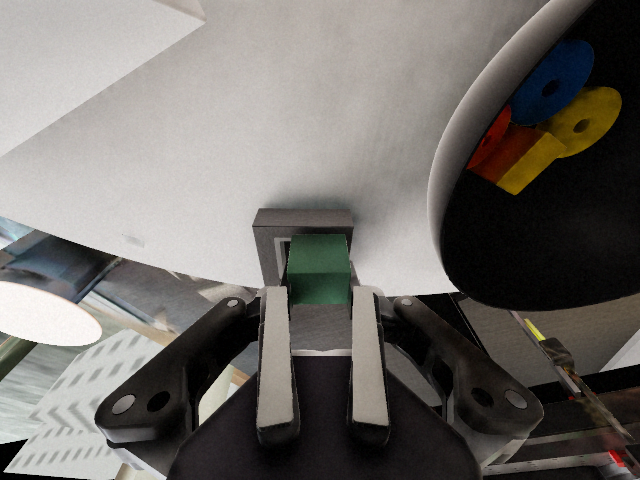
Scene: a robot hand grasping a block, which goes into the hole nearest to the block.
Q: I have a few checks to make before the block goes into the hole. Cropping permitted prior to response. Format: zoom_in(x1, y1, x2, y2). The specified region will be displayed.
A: zoom_in(260, 190, 390, 320)
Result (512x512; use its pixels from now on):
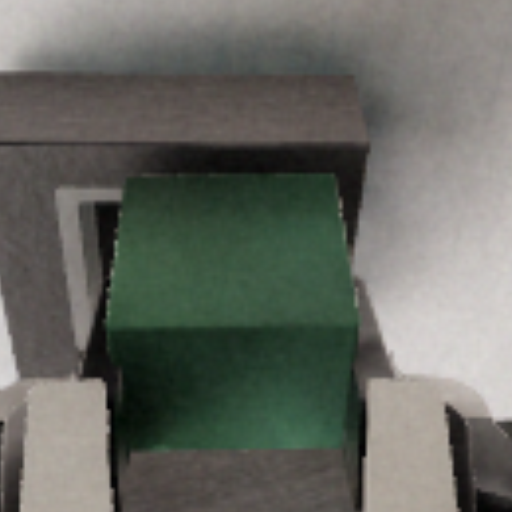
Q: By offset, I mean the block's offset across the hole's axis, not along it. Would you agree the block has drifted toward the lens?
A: Yes
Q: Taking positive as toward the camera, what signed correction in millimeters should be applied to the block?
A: -11 mm
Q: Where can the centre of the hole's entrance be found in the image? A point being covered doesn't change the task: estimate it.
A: (195, 275)
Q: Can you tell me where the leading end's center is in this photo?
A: (230, 237)
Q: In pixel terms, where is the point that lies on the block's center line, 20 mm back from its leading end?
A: (232, 317)
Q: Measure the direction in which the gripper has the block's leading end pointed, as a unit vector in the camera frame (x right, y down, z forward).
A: [-0.02, -0.64, 0.77]
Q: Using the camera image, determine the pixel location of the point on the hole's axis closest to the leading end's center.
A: (195, 278)
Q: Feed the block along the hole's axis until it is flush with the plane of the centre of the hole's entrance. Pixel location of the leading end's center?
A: (230, 234)
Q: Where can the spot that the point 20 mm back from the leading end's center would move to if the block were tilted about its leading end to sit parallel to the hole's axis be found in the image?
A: (232, 315)
